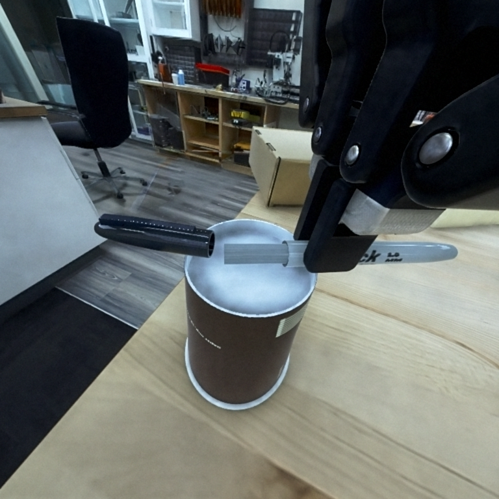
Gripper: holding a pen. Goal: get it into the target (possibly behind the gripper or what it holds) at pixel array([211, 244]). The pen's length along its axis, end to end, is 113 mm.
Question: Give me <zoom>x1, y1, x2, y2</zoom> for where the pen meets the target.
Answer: <zoom>160, 200, 290, 330</zoom>
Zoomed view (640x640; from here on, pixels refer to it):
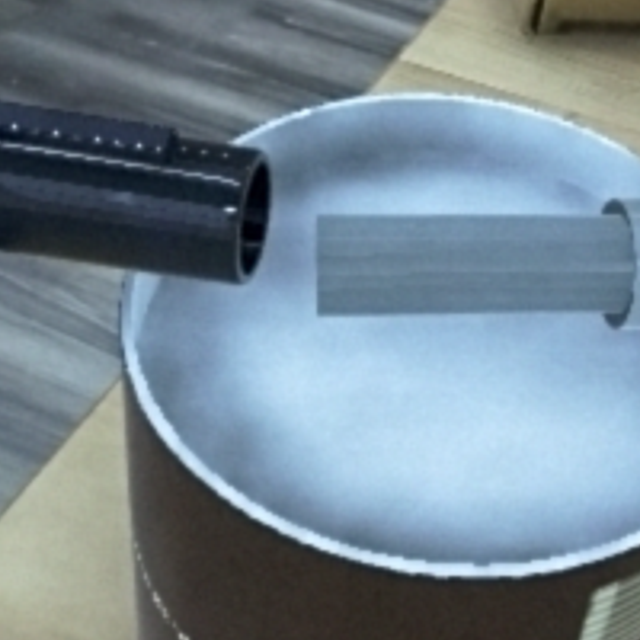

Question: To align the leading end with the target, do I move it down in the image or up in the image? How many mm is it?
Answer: Up, 3.4 mm

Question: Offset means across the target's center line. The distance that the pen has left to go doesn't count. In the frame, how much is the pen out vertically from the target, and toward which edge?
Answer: 3.4 mm, toward the bottom edge

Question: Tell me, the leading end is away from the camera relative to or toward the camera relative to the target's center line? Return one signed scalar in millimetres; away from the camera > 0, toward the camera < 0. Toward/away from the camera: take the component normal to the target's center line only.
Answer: -1.6

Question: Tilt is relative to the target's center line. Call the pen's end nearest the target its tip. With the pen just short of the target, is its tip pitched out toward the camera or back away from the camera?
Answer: Out toward the camera

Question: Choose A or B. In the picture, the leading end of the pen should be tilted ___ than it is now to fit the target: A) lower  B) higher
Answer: B

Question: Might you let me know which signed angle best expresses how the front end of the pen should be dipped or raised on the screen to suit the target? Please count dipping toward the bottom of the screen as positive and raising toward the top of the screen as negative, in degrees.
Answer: -9°
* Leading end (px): [317, 266]
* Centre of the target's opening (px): [255, 218]
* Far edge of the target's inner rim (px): [267, 221]
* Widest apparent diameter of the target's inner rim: 116 px
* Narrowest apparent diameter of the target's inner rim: 26 px
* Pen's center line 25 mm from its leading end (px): [595, 263]
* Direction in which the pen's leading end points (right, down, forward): [-0.99, 0.01, -0.12]
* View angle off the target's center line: 77 deg
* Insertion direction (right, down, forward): [-0.99, -0.15, 0.01]
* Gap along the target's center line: 6.3 mm
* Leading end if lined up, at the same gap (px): [325, 228]
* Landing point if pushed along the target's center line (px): [245, 255]
